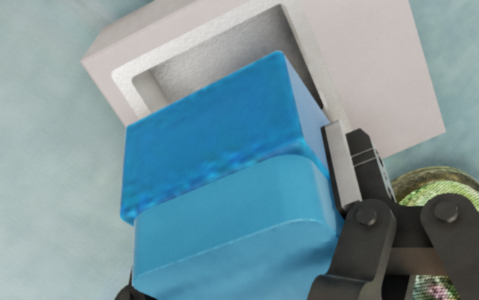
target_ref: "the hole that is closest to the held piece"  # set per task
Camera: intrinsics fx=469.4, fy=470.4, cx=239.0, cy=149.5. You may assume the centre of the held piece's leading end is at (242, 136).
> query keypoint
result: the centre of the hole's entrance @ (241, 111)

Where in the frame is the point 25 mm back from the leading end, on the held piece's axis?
(249, 191)

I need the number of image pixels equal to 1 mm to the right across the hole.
2.4

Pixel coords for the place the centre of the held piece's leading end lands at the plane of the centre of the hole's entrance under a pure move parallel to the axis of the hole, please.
(238, 113)

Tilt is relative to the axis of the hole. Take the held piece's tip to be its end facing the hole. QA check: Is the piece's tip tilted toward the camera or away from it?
The tip is tilted 22° toward the camera.

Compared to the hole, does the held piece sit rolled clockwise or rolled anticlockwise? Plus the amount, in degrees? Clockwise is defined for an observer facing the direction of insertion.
6° anticlockwise

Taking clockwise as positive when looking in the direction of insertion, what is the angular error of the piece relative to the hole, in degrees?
-6°

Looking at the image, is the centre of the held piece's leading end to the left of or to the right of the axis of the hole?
left

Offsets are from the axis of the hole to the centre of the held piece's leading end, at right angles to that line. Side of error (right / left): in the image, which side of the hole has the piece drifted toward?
Left

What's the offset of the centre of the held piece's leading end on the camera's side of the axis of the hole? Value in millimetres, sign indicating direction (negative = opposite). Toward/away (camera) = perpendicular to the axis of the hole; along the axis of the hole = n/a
-1

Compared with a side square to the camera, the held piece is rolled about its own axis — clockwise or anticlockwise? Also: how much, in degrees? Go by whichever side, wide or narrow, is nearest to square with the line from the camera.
25° anticlockwise

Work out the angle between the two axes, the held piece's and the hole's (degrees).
23

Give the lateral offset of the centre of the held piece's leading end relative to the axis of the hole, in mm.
1
